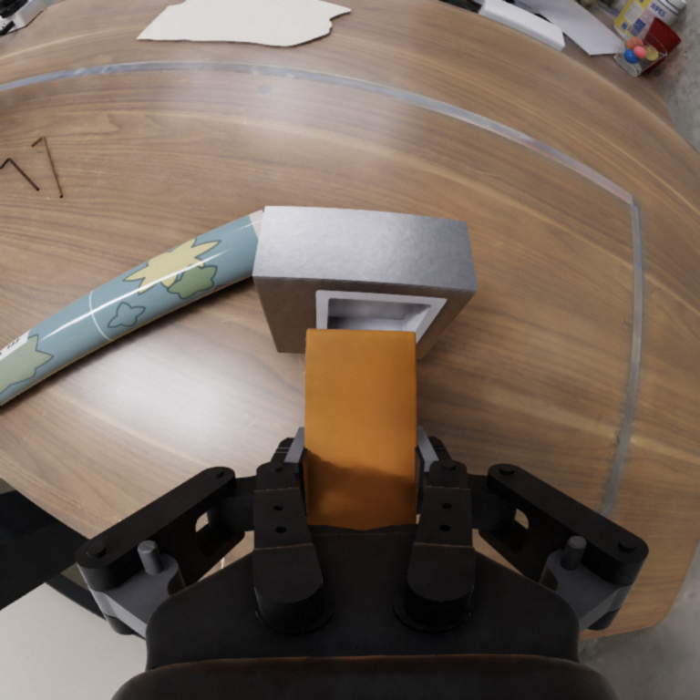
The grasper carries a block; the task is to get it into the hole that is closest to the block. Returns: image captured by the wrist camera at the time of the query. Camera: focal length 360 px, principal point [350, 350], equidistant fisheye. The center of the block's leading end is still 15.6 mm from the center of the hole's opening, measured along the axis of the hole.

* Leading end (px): [360, 341]
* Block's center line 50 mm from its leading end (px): [357, 454]
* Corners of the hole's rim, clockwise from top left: [328, 298], [432, 304], [404, 347], [326, 343]
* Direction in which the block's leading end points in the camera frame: [0.03, -0.99, 0.17]
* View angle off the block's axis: 79 degrees
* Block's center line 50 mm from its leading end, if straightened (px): [358, 455]
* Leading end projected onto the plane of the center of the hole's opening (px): [361, 310]
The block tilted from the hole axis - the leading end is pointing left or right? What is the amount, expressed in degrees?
Right, 1 degree
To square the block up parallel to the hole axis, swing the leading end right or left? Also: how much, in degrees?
Left, 1 degree
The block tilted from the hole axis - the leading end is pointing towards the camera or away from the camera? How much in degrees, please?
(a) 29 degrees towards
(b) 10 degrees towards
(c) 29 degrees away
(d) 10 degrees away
b
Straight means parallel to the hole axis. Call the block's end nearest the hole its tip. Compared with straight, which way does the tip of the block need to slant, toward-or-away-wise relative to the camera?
Away from the camera
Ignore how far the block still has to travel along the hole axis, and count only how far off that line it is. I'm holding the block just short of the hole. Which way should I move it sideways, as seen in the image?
Right.
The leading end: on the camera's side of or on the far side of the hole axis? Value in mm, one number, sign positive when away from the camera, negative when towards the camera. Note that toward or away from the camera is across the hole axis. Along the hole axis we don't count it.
-18.9
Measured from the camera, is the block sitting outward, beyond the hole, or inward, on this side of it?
Inward
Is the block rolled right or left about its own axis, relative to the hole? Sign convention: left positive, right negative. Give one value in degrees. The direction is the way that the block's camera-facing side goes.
6
